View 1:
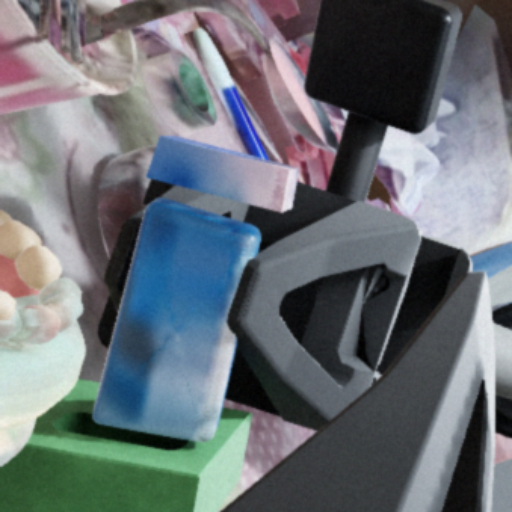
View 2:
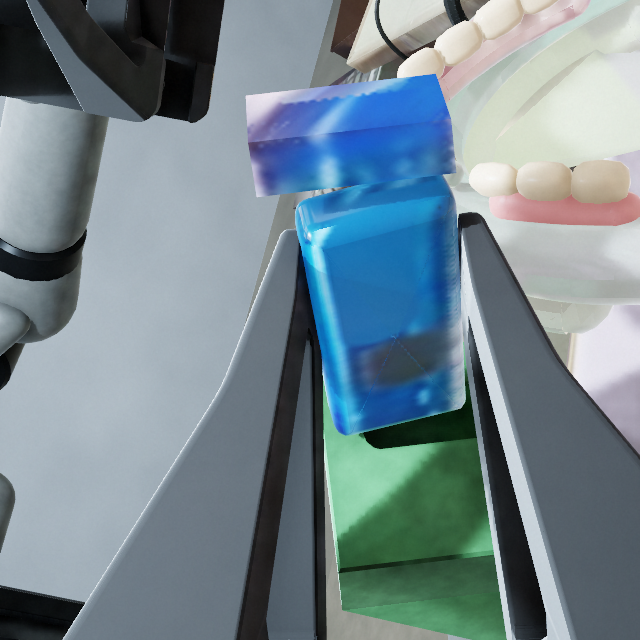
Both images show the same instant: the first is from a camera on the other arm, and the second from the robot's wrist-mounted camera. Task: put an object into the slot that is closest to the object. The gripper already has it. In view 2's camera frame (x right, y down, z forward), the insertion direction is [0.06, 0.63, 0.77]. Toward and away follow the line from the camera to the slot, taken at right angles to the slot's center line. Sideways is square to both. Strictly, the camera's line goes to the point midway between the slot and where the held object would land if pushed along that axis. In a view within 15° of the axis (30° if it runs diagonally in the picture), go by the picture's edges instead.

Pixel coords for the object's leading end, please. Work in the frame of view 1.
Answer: x=154, y=430

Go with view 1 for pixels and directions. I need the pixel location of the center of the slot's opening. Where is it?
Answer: x=124, y=430

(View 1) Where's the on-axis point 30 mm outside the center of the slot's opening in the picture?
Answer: x=144, y=303

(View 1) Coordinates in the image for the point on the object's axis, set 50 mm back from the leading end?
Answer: x=195, y=215

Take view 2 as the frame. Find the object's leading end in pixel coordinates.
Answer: x=396, y=406

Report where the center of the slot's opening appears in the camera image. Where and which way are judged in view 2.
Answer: x=431, y=413

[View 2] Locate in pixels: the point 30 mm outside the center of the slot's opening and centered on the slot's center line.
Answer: x=442, y=313

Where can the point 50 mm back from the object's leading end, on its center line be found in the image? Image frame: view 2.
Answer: x=394, y=211

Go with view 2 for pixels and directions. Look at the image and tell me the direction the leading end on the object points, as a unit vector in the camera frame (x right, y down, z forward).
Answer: [0.08, 0.64, 0.76]

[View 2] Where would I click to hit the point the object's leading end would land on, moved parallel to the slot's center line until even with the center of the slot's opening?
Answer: x=395, y=411

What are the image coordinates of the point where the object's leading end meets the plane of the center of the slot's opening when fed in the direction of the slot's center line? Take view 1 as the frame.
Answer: x=153, y=438

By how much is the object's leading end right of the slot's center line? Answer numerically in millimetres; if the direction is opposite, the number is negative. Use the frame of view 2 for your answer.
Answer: -7

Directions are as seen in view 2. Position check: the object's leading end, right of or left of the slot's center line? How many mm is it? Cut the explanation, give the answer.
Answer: left, 7 mm

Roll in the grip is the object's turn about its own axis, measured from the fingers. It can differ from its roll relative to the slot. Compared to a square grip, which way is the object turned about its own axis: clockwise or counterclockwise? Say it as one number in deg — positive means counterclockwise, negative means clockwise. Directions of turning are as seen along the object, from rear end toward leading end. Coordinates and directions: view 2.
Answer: 13

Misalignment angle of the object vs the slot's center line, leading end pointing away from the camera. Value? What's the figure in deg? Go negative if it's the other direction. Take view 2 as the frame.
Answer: 0

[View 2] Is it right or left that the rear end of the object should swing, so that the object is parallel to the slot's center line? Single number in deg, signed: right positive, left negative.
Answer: 1

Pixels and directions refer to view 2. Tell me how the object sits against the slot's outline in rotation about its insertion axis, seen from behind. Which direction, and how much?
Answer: Counterclockwise, 7 degrees

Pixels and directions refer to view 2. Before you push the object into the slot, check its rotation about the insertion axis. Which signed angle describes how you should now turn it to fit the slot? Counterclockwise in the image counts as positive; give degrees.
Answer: -7°

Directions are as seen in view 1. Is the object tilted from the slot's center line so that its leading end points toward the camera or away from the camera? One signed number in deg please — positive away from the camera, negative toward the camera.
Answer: 1

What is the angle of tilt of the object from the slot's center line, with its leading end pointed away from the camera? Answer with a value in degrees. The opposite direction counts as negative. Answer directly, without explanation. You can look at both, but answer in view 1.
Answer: 1

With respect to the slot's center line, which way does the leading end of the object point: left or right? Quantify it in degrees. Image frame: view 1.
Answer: left, 1 deg
